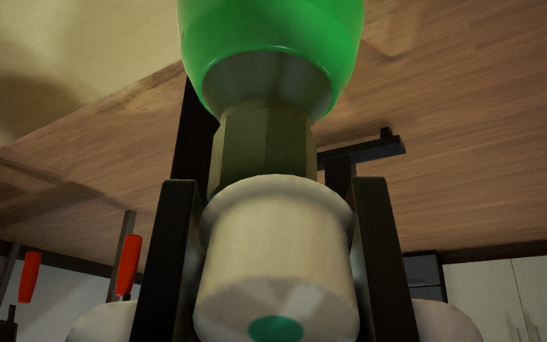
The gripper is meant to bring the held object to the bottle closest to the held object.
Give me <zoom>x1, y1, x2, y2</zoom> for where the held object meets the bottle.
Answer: <zoom>90, 22, 410, 342</zoom>
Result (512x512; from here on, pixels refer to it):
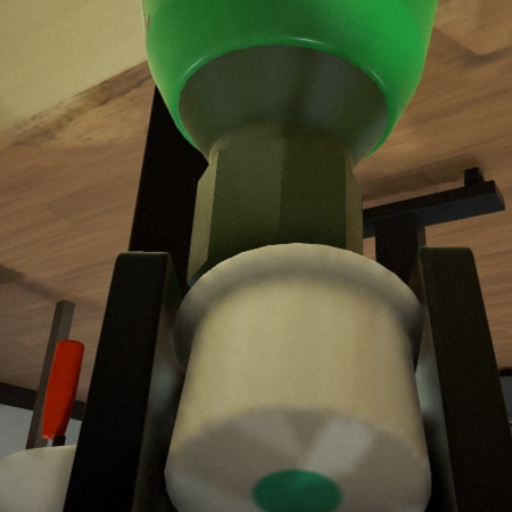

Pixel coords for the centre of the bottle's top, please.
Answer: (275, 288)

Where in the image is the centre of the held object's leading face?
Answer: (301, 342)

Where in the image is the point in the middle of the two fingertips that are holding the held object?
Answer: (295, 282)

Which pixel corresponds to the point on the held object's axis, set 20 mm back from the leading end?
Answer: (296, 468)

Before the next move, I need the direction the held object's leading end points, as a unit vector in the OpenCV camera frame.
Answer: [0.04, -0.59, 0.80]

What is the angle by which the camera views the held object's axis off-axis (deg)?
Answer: 46°

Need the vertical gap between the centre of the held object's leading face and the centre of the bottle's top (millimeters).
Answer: 12 mm

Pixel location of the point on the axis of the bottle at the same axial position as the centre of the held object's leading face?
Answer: (271, 361)

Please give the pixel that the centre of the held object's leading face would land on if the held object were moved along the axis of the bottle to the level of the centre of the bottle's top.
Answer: (304, 264)

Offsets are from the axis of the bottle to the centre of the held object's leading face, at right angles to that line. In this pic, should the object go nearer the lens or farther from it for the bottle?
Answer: Farther

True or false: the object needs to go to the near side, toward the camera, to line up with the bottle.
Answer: False

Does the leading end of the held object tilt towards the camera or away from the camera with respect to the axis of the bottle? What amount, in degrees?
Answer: away, 27°

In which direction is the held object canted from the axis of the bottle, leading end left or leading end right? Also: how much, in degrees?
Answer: right, 1°
